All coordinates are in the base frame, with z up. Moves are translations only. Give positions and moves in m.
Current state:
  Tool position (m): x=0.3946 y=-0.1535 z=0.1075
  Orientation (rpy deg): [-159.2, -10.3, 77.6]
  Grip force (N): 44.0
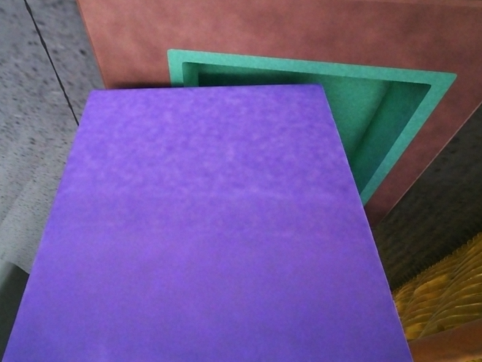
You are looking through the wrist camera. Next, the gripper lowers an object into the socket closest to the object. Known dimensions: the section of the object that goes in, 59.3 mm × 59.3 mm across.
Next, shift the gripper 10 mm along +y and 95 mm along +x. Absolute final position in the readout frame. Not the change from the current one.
x=0.4896 y=-0.1435 z=0.1075
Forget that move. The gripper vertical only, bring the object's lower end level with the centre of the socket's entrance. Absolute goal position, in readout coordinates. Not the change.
x=0.3946 y=-0.1535 z=0.1022
